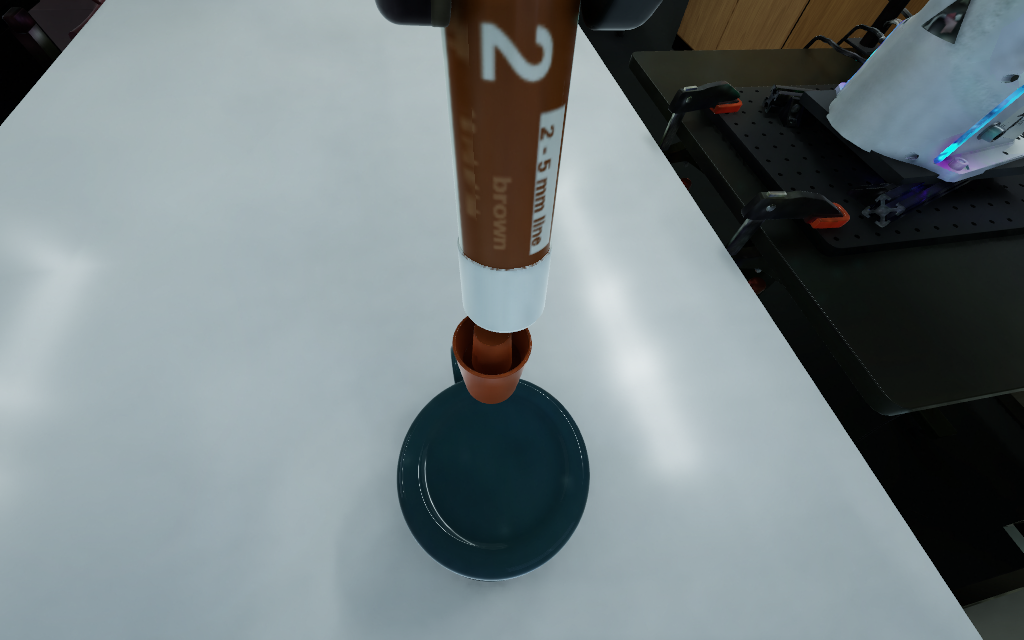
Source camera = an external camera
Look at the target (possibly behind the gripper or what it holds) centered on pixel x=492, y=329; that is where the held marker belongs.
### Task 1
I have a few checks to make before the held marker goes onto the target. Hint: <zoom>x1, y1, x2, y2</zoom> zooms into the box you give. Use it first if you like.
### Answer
<zoom>400, 200, 600, 400</zoom>
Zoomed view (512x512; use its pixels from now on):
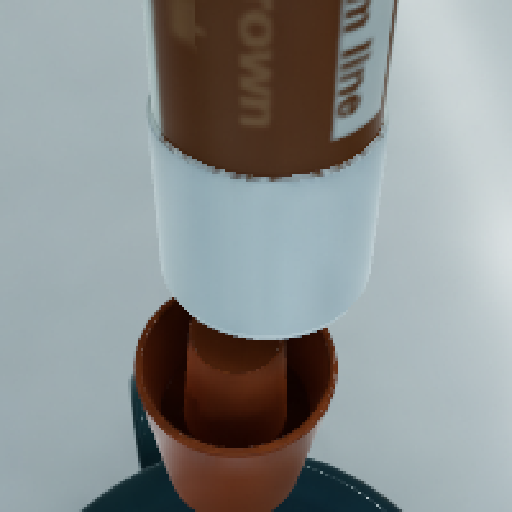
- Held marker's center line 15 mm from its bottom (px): (269, 122)
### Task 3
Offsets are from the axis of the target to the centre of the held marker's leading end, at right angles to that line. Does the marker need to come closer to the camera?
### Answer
Yes.
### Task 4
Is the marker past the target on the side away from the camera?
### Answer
Yes
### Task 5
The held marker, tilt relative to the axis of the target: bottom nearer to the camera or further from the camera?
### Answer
Nearer
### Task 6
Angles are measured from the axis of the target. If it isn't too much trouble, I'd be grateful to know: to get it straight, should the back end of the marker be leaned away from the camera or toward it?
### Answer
Toward
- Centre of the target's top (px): (237, 330)
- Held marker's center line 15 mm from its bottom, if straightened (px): (274, 149)
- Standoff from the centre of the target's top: 4.7 mm
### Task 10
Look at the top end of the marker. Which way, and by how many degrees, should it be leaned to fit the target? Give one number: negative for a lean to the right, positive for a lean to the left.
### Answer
-2°
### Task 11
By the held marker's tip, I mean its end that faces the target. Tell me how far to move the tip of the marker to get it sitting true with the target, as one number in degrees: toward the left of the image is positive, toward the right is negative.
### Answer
2°
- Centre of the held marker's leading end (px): (265, 267)
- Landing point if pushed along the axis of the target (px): (263, 296)
